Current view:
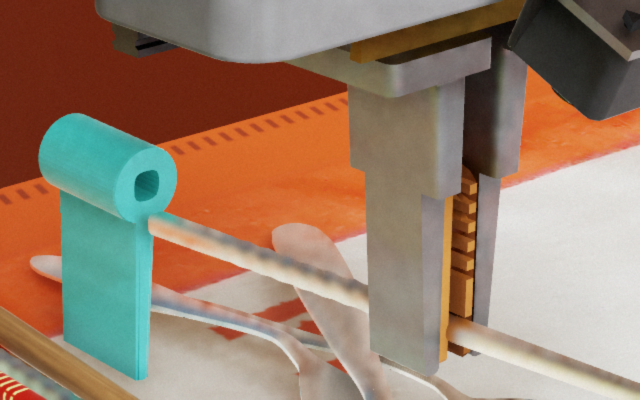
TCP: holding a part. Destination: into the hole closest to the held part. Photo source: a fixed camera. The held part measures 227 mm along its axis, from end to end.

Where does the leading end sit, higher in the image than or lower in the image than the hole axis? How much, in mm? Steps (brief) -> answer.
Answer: Leading end at (155, 222), hole at (146, 185)
Gap along the axis ≈ 5.4 mm
Pushed straight in, it lands at (140, 215)
Its miss has a component of 29.1 px toward the bottom of the picture
Scale that way ≈ 4.38 px/mm
Offset = 29.1 / 4.38 = 6.6 mm
So: 6.6 mm lower
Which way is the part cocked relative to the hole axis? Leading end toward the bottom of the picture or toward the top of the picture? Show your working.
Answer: Leading end at (155, 222)
50 mm back along its center line: (302, 275)
If it were straight, that would be at (304, 292)
The difference has a component of 15.5 px toward the top of the picture
At about 4.73 px/mm, that's 15.5 / 4.73 = 3.3 mm
Its rear end leans asin(3.3 / 50) = 4° that way, so its leading end points toward the bottom of the picture
So: down
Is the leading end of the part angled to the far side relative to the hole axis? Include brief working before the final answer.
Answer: If it were straight, the part would be seen about 44° from end-on
It's seen about 41° from end-on
Its rear end leans 44 - 41 = 3° to the near side, so its leading end points to the far side
So: yes
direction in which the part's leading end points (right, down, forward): [-0.68, -0.22, 0.70]
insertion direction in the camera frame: [-0.68, -0.29, 0.67]
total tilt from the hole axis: 5 deg
